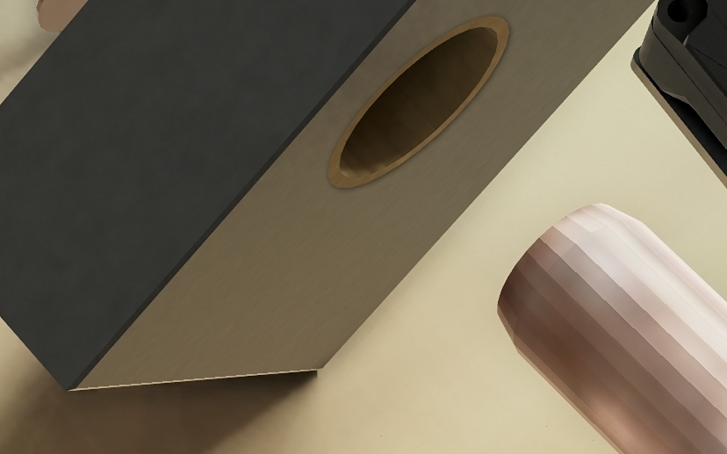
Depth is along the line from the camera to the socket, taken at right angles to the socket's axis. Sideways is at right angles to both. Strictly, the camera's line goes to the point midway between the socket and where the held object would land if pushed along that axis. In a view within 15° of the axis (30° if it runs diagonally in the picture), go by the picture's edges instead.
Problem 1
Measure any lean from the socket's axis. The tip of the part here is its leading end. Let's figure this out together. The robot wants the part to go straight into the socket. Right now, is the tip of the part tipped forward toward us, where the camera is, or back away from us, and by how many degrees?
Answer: Back away from us, 9 degrees.

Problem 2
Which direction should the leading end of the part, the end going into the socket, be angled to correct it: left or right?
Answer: right

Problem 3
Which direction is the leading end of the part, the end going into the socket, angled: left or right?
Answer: left

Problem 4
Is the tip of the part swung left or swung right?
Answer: It's swung left.

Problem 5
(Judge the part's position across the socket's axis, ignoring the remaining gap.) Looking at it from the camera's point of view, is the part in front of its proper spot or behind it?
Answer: behind

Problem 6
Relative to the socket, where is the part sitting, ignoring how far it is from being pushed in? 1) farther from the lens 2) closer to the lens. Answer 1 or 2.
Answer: 1
